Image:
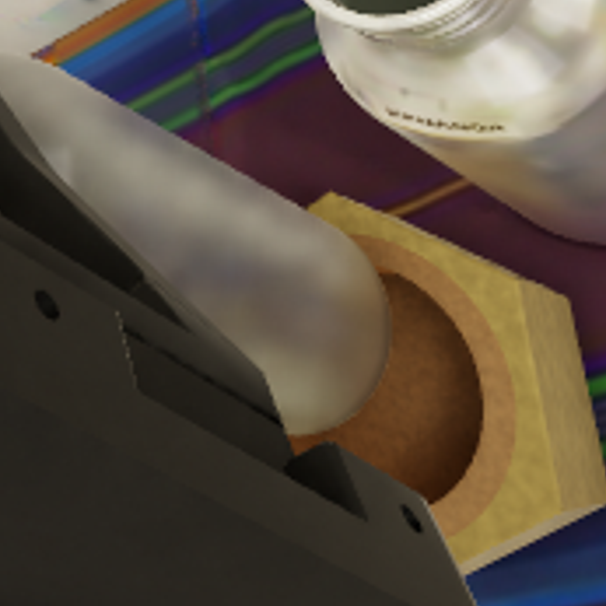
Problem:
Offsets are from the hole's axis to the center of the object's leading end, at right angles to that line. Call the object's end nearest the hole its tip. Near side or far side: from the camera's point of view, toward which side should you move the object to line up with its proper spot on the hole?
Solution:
Near side
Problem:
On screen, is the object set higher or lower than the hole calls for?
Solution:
higher
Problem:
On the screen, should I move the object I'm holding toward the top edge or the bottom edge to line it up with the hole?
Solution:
bottom
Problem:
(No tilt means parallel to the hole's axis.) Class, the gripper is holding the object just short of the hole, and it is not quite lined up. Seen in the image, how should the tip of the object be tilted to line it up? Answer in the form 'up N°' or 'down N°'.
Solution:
up 7.5°
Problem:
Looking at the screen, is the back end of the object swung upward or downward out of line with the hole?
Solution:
upward
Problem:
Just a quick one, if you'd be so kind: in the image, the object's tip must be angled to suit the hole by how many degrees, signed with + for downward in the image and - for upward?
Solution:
-7.5°
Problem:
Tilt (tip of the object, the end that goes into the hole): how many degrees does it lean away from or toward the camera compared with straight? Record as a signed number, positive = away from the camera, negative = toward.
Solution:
-5.0°
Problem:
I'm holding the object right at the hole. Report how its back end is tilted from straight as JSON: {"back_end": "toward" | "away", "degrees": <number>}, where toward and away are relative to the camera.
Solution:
{"back_end": "away", "degrees": 5.0}
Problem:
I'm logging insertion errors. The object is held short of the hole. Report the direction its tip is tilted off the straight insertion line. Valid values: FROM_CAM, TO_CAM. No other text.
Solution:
TO_CAM
